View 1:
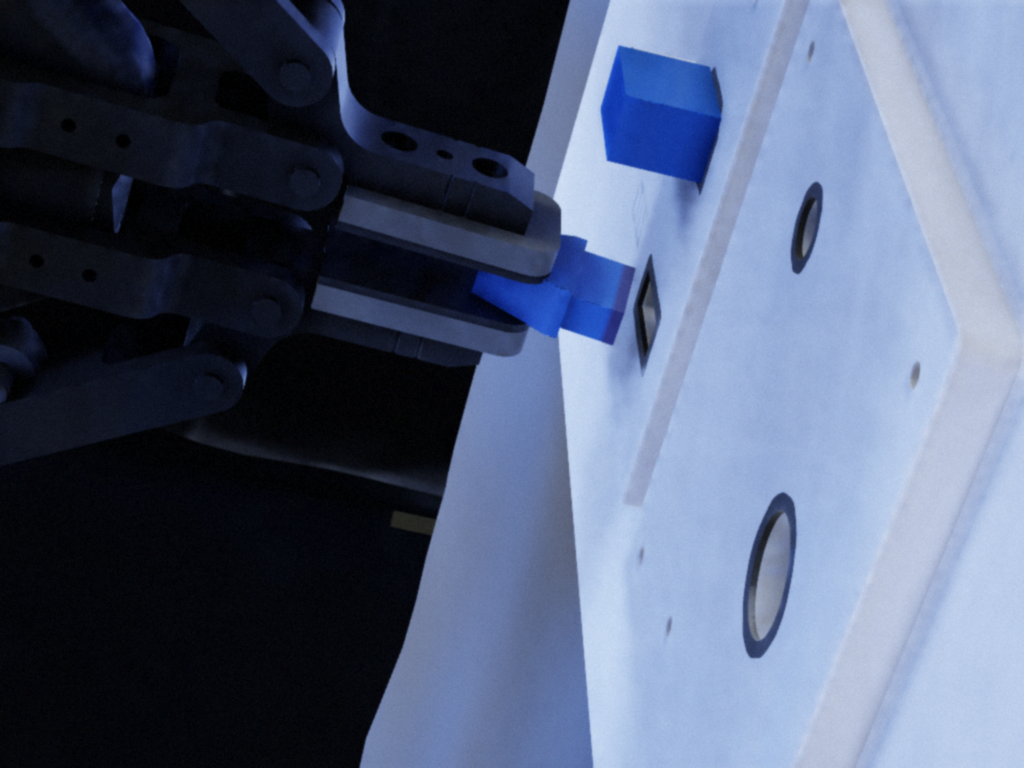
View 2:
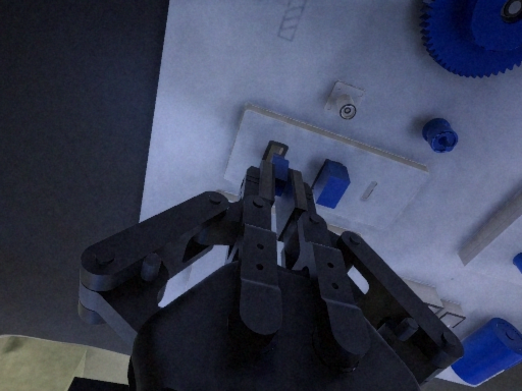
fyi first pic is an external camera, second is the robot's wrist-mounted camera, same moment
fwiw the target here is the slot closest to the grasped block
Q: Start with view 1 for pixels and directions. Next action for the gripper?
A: Swing the grasped block's rear end 7° down in the image and 8° towards the camera, pivoting on its leading end. Move the grasped block 3.0 mm away from the camera. Then slide it straight in.
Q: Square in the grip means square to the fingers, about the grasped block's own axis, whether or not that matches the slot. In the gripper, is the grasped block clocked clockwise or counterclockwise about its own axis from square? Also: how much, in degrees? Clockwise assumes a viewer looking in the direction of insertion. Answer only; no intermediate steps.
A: 1° counterclockwise
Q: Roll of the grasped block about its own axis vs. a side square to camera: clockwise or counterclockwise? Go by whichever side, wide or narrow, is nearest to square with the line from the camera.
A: clockwise
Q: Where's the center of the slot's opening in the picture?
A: (646, 313)
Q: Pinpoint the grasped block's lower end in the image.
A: (624, 306)
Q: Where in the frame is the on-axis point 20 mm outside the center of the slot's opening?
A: (536, 290)
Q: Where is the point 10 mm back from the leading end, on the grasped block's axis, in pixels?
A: (570, 288)
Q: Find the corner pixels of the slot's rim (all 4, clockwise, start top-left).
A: (648, 268), (656, 322), (644, 359), (637, 304)
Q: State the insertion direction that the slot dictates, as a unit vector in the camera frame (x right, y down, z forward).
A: [0.97, 0.20, 0.15]
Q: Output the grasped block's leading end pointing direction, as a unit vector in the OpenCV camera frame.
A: [0.95, 0.32, 0.01]
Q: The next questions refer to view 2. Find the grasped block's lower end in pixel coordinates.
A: (273, 167)
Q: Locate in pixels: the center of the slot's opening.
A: (272, 159)
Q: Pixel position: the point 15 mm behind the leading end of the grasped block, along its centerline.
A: (275, 178)
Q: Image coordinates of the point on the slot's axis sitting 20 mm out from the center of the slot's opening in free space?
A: (270, 178)
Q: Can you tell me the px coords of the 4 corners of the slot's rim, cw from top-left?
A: (272, 144), (284, 148), (273, 174), (261, 170)
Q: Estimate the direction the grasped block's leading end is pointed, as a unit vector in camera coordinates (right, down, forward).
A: [-0.02, -0.46, 0.89]
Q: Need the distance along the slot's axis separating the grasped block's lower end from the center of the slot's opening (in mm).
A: 4.6
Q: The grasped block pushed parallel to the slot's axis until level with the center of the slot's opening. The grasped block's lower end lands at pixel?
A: (274, 163)
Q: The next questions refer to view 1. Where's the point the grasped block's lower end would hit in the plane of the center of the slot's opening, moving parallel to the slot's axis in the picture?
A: (650, 311)
